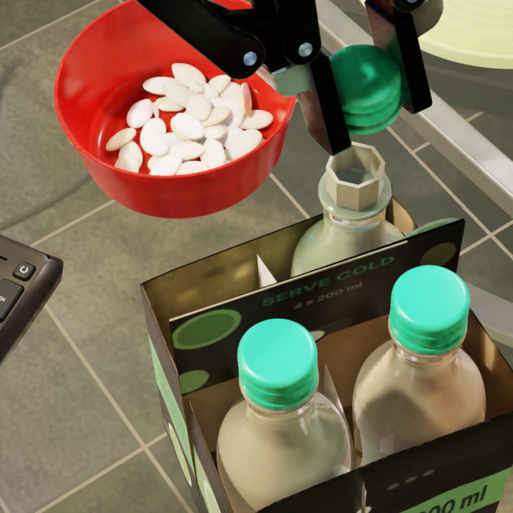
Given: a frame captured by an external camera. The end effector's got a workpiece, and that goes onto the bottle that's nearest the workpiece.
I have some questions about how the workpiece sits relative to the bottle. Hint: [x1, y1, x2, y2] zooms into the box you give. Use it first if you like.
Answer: [270, 40, 470, 240]
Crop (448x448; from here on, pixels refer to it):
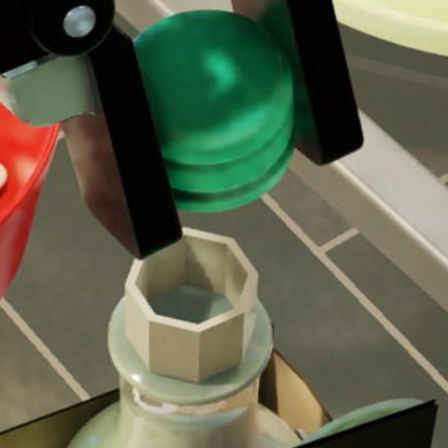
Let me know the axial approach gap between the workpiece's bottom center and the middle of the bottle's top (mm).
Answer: 31.5
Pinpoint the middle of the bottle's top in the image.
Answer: (191, 278)
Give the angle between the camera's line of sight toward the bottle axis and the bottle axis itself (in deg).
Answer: 38
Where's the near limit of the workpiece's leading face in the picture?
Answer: (206, 214)
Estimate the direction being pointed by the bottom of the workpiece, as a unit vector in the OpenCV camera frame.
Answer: [0.11, 0.51, 0.85]
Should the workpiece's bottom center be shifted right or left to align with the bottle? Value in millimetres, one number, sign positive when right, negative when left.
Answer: -2.0
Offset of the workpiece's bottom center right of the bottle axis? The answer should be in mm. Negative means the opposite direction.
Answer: 2.0
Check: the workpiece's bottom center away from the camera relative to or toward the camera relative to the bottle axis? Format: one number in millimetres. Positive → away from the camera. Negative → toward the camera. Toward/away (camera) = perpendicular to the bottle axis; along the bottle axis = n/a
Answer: 0.9
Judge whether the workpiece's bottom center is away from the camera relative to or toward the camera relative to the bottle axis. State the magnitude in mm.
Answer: 0.9 mm away
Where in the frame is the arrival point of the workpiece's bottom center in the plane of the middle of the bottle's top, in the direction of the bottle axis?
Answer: (204, 274)
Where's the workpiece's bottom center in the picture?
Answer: (207, 143)
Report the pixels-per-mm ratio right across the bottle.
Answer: 6.4
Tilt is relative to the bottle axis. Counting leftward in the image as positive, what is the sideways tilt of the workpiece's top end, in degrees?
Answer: 4°
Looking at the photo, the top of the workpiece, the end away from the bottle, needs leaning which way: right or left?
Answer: right
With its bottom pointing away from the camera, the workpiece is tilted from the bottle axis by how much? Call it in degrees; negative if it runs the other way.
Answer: 3
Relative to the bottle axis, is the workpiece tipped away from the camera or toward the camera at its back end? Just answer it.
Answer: toward
